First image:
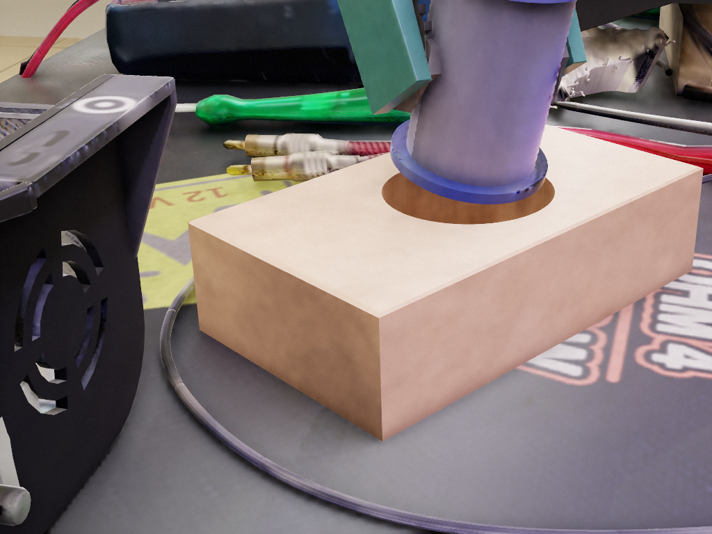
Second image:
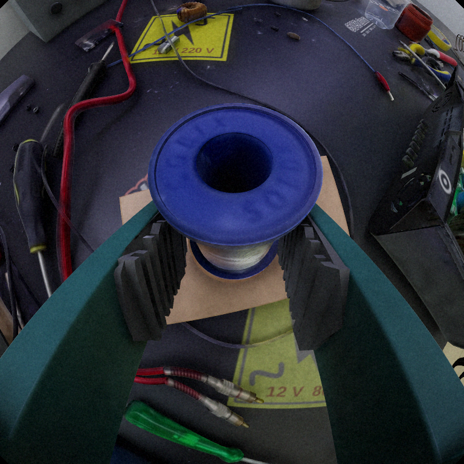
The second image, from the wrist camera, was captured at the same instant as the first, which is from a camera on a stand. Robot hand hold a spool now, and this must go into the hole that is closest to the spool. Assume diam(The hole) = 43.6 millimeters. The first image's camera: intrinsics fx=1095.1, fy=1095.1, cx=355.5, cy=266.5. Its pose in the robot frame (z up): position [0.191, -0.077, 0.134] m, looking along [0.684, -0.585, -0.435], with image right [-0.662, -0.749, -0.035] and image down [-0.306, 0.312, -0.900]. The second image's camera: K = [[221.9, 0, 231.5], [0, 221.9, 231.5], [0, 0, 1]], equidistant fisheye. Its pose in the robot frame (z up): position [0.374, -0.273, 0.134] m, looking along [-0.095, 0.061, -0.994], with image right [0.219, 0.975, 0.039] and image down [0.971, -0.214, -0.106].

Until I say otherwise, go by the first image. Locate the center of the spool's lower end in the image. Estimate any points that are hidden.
(467, 159)

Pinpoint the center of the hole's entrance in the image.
(467, 189)

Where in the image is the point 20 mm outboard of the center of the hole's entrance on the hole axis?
(468, 113)

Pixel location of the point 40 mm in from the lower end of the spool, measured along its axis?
(501, 9)

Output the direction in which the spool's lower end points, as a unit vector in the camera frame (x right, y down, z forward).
[-0.13, 0.79, 0.59]

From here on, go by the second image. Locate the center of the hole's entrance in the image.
(233, 237)

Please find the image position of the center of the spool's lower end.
(235, 235)

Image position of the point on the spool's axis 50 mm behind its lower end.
(234, 163)

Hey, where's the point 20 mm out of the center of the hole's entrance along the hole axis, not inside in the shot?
(236, 232)

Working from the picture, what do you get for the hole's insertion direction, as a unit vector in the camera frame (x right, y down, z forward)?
[-0.04, 0.11, 0.99]

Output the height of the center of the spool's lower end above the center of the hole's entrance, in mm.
8 mm

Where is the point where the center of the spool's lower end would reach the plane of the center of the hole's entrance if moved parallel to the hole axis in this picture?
(234, 236)

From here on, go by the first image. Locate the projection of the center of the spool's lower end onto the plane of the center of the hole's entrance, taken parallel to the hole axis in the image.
(467, 189)

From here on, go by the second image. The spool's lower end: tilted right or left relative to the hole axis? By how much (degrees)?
Right, 3 deg

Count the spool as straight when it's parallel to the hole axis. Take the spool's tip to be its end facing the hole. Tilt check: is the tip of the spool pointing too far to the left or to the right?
right

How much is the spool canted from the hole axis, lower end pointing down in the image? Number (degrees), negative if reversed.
14

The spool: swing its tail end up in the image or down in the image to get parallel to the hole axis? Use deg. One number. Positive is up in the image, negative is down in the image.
-14
